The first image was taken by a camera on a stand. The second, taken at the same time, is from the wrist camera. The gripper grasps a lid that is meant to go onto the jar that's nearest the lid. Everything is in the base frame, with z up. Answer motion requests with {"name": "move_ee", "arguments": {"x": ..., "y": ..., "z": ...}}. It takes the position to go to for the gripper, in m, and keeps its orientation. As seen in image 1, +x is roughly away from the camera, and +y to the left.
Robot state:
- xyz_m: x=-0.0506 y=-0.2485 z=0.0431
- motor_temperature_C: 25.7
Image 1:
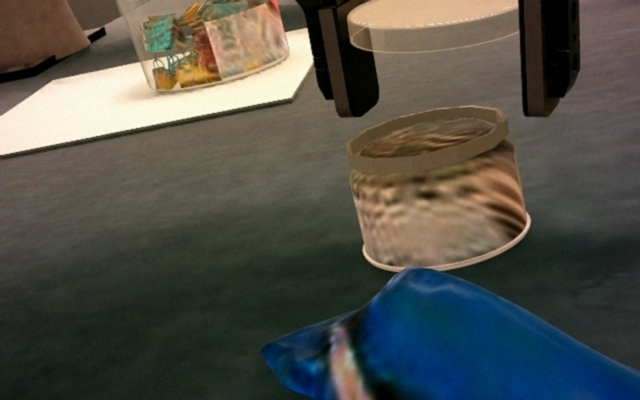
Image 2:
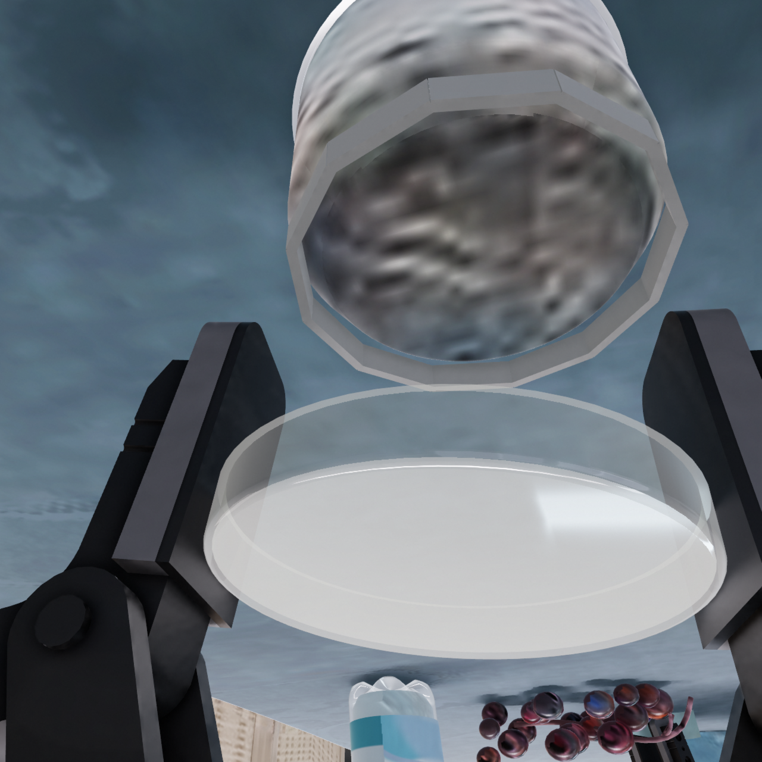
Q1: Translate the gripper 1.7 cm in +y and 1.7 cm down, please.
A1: {"name": "move_ee", "arguments": {"x": -0.0506, "y": -0.2315, "z": 0.0261}}
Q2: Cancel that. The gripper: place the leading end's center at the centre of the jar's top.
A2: {"name": "move_ee", "arguments": {"x": -0.0595, "y": -0.2355, "z": 0.0137}}
